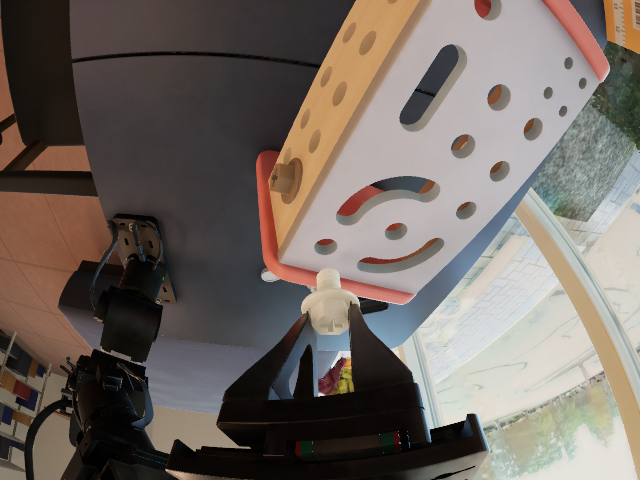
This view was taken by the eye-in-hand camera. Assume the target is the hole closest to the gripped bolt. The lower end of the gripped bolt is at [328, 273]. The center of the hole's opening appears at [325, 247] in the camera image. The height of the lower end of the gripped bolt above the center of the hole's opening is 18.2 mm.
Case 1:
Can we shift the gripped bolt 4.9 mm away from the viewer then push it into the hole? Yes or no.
No. That move goes the wrong way. Tilt the gripped bolt's tail end 5° away from the viewer, pivoting on its leading end. Move the gripped bolt 4.9 mm toward the viewer. Then slide it straight in.
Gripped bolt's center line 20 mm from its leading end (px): [330, 299]
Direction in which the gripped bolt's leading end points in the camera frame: [-0.04, -0.65, 0.76]
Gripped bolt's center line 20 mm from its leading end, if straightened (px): [331, 300]
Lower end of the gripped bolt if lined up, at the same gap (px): [328, 268]
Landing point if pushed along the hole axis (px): [325, 252]
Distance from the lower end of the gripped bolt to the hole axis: 4.9 mm
